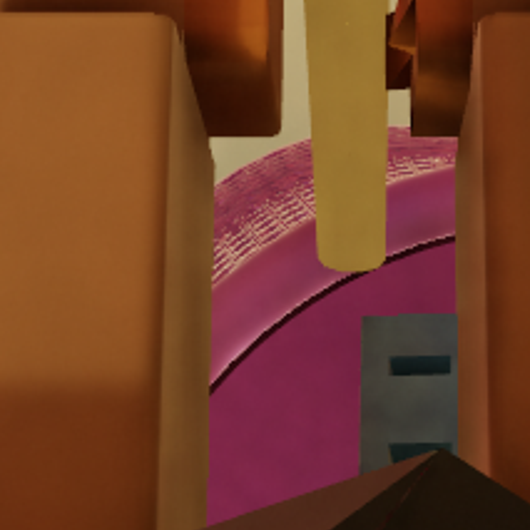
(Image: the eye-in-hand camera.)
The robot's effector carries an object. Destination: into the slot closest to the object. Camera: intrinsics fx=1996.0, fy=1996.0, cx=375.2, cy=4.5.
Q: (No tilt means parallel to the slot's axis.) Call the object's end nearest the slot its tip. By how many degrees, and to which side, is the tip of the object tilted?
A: 4.7° to the left
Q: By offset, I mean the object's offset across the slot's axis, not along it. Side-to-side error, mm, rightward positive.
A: -2.6 mm
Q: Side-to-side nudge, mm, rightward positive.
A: 2.6 mm
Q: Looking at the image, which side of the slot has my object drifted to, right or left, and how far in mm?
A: Left, 2.6 mm
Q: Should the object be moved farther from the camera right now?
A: No
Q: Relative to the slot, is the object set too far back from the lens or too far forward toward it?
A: Too far back from the lens, 0.9 mm.
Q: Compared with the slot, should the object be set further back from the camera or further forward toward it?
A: Further forward
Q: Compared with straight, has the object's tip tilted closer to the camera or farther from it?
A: Farther from the camera.
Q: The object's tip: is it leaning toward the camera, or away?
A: away
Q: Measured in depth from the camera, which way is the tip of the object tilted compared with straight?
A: Away from the camera
